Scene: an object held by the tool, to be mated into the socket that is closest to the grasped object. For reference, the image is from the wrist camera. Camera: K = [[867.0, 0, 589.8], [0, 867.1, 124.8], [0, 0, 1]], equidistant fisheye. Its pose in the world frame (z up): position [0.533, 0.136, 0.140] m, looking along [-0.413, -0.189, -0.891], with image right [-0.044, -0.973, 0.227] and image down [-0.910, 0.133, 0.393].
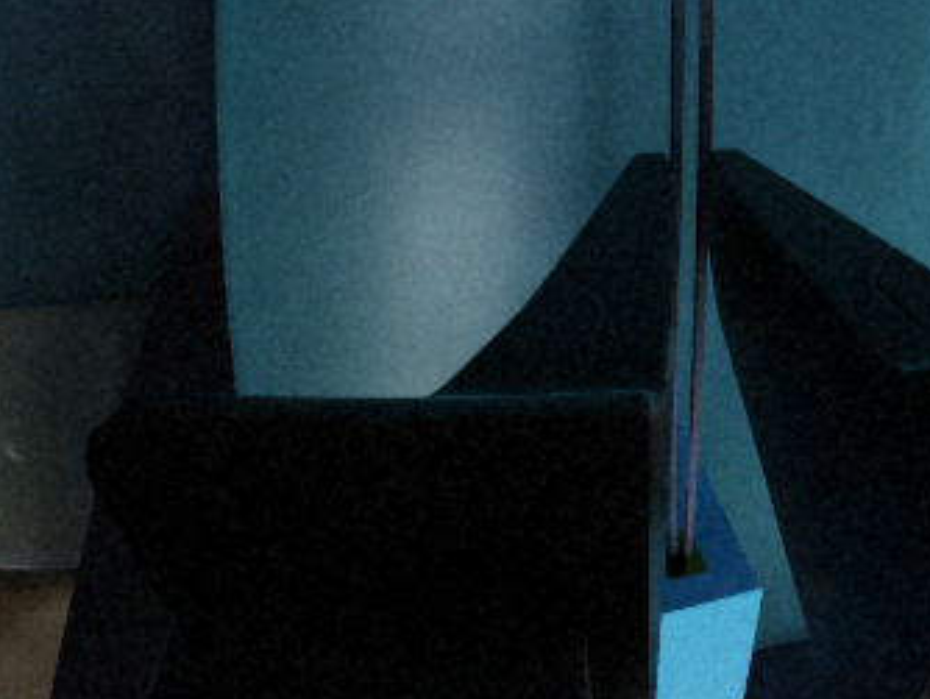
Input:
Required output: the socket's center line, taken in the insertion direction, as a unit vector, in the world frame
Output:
[-1.00, 0.00, 0.00]
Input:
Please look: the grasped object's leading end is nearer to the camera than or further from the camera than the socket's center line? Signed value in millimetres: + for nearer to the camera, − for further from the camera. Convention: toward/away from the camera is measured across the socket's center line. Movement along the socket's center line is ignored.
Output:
-0.7
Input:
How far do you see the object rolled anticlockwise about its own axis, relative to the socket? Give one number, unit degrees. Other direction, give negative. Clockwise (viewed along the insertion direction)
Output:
-19
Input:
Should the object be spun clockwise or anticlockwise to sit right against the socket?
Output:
anticlockwise
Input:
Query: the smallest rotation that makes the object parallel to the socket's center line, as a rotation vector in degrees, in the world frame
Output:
[0, 5, -1]
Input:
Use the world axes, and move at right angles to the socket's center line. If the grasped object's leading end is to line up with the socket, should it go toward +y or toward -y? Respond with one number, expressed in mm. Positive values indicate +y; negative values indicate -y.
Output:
0.5
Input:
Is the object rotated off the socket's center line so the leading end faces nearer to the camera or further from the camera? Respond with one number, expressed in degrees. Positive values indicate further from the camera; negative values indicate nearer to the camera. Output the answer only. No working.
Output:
5
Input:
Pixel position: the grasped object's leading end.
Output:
[680, 543]
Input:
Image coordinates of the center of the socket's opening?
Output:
[678, 554]
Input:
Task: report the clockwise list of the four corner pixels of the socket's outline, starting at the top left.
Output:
[652, 539], [688, 530], [704, 569], [667, 578]
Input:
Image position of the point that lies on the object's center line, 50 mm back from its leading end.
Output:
[689, 350]
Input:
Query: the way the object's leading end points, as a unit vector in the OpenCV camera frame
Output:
[0.04, 0.87, 0.49]
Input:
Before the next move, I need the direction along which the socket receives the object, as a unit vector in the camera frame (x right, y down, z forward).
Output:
[0.04, 0.91, 0.41]
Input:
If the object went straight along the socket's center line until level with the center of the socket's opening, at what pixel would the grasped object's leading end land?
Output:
[680, 551]
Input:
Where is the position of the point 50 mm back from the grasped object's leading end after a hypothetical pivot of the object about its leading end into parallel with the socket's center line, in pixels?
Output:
[687, 331]
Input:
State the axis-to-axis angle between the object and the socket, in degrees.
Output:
5°
